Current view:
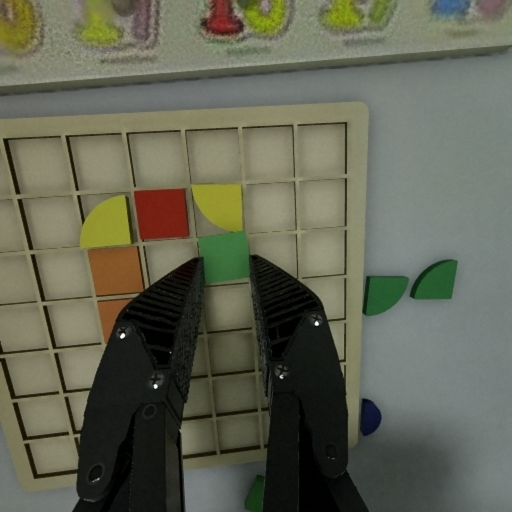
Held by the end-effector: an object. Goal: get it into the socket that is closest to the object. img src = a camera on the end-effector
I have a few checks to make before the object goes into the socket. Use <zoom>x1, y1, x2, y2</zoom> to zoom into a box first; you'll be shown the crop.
<zoom>180, 190, 290, 300</zoom>
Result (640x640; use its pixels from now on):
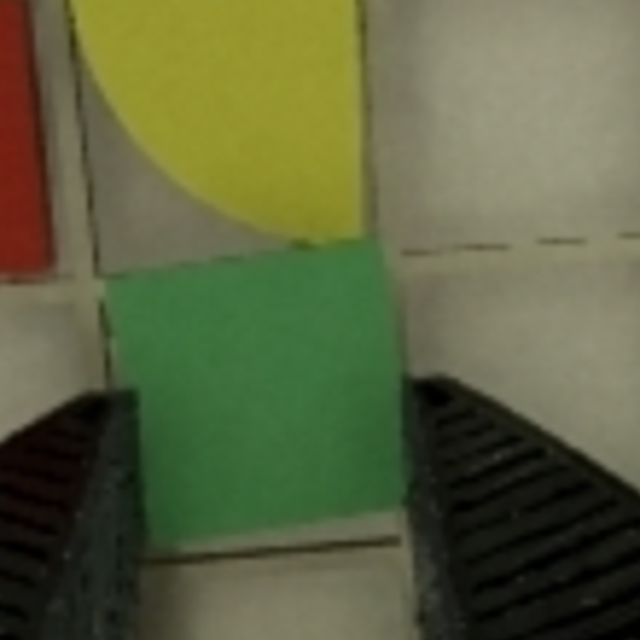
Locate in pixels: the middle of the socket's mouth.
[253, 425]
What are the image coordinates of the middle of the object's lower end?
[268, 386]
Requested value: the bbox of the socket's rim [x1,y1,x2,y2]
[96, 276, 402, 570]
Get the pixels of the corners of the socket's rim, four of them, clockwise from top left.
[96, 297], [383, 276], [402, 546], [126, 570]
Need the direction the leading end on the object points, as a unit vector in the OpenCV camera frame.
[-0.06, -0.16, 0.99]
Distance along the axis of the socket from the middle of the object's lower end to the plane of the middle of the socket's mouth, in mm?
Can't tell exactly when looking along the axis: probably 0 to 7 mm. A look from the side would settle it.
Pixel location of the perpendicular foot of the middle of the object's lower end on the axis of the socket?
[252, 429]
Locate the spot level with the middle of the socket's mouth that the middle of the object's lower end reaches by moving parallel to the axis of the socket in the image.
[268, 382]
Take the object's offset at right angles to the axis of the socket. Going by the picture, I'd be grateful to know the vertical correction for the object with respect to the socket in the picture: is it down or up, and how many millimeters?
Down, 4.3 mm
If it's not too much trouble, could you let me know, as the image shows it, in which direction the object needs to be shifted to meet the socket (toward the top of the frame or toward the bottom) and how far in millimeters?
Toward the bottom of the frame, 4.3 mm
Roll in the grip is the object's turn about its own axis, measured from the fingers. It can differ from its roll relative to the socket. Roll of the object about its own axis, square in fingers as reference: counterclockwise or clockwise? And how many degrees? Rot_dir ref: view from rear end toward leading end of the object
6° counterclockwise
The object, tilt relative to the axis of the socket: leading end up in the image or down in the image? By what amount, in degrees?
1° down
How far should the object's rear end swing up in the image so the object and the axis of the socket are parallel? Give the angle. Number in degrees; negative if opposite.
-1
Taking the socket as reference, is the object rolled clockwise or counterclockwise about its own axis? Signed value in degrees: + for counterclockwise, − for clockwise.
5
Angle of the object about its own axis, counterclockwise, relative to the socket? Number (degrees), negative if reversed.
5
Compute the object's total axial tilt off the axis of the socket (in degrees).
2
